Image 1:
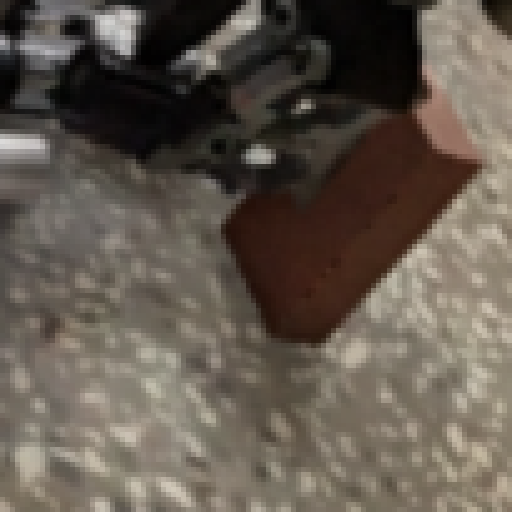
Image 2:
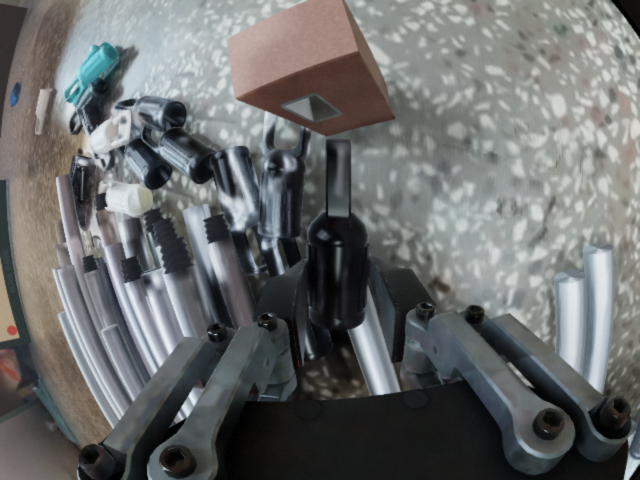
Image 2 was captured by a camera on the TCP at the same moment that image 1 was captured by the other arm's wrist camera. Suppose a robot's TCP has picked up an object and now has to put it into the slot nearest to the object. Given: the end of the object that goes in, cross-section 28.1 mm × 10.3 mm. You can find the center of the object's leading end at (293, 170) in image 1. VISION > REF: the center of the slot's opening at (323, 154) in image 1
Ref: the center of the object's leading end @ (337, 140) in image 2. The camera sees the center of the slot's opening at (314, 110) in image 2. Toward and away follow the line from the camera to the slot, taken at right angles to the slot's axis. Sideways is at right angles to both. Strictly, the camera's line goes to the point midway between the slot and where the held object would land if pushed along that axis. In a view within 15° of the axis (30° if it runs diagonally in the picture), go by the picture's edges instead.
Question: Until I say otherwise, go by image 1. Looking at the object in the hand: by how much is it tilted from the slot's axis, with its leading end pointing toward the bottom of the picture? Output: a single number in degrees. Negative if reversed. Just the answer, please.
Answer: 8.2
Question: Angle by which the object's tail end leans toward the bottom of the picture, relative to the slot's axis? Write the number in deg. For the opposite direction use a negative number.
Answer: -8.2
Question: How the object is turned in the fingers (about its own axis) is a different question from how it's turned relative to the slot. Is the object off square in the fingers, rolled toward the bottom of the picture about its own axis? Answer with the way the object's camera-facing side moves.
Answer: No
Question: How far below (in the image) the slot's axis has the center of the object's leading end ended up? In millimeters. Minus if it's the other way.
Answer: 7.0
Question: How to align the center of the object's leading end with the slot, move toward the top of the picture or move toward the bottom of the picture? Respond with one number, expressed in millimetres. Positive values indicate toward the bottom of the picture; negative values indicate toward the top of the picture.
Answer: -7.0
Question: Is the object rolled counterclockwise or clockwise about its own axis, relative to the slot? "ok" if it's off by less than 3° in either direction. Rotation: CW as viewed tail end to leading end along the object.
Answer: Clockwise
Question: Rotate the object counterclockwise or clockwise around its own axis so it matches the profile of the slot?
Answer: Counterclockwise
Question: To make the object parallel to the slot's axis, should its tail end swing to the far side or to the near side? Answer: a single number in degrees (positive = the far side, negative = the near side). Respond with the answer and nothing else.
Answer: -11.4
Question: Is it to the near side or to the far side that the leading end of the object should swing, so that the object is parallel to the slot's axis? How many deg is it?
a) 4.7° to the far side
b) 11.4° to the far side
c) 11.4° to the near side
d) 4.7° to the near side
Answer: b
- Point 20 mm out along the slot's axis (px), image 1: (281, 143)
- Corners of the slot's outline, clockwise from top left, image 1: (340, 102), (360, 137), (305, 204), (287, 169)
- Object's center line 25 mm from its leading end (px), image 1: (232, 143)
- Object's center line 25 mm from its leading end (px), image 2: (336, 198)
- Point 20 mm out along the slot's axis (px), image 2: (323, 153)
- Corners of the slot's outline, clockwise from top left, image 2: (283, 106), (315, 95), (339, 113), (313, 121)
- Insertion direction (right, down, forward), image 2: [-0.20, -0.97, -0.11]
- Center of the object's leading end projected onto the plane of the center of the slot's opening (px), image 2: (330, 108)
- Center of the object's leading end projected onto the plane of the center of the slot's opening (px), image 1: (325, 178)
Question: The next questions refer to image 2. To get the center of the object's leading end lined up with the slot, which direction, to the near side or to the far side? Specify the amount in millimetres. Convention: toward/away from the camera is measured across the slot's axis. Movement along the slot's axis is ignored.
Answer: Near side, 1.9 mm
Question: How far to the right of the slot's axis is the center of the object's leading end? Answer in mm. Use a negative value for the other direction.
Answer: 7.1
